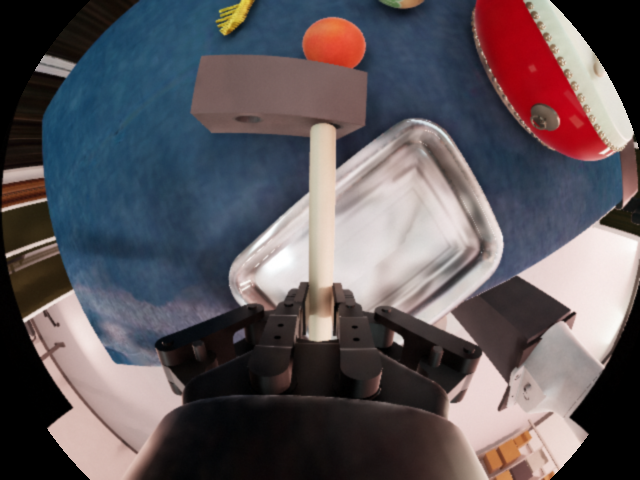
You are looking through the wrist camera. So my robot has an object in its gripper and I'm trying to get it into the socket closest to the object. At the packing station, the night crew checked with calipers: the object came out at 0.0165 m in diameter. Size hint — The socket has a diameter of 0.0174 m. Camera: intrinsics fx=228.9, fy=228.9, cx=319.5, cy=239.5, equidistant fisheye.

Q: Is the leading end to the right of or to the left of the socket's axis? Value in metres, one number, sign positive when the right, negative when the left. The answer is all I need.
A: -0.004
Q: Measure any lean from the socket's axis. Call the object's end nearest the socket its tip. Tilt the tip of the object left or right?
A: Right
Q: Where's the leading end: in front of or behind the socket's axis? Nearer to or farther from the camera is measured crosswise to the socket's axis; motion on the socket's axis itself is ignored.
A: in front
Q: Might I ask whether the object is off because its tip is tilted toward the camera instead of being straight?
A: No
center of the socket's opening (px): [328, 126]
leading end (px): [323, 125]
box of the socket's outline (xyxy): [315, 122, 341, 129]
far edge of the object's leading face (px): [323, 129]
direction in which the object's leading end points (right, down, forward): [0.01, -0.99, -0.16]
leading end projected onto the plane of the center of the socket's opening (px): [323, 122]
